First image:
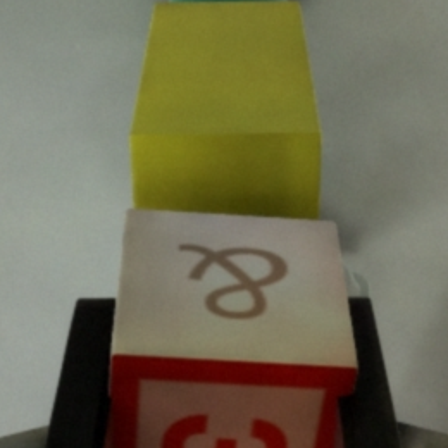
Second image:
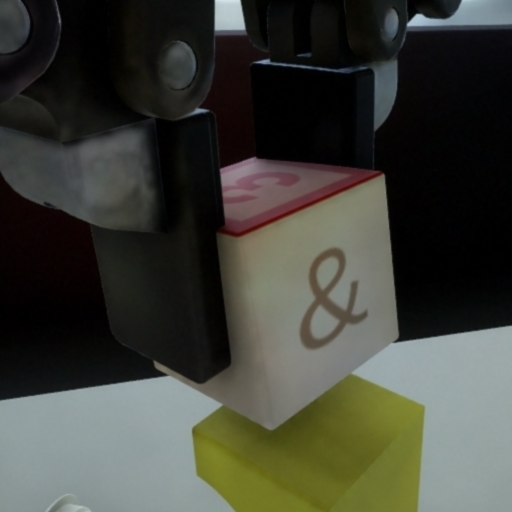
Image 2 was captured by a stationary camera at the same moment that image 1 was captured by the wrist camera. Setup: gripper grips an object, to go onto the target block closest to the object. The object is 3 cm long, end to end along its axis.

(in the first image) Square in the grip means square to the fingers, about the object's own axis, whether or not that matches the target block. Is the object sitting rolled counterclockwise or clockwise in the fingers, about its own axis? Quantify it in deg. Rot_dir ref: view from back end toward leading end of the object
clockwise, 5°
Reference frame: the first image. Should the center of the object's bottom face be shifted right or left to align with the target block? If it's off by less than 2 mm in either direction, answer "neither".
neither
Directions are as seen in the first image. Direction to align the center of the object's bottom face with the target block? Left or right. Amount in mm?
right, 0.5 mm
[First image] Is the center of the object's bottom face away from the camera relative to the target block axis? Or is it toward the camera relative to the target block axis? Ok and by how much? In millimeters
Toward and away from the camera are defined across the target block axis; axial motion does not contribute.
away, 7.7 mm
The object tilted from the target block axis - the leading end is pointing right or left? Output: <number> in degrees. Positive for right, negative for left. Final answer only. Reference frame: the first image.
-1
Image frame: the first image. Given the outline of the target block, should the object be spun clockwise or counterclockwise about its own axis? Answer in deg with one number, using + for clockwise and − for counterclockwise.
-6
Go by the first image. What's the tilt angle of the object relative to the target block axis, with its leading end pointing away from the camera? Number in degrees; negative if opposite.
-7
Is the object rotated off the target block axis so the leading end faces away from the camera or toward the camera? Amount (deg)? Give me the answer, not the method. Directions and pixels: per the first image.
toward, 7°
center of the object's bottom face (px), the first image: [222, 293]
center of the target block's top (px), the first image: [226, 217]
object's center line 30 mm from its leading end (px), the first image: [225, 447]
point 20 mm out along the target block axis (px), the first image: [225, 289]
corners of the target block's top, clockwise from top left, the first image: [127, 133], [323, 131], [318, 296], [137, 297]
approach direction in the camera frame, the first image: [0.01, -0.46, 0.89]
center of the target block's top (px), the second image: [311, 416]
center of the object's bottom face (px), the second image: [277, 354]
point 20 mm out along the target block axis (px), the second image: [309, 315]
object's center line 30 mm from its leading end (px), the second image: [250, 187]
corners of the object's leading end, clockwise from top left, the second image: [153, 369], [282, 298], [400, 338], [271, 433]
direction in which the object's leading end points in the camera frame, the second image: [0.11, 0.94, 0.33]
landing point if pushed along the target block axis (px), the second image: [279, 397]
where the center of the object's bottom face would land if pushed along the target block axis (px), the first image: [223, 260]
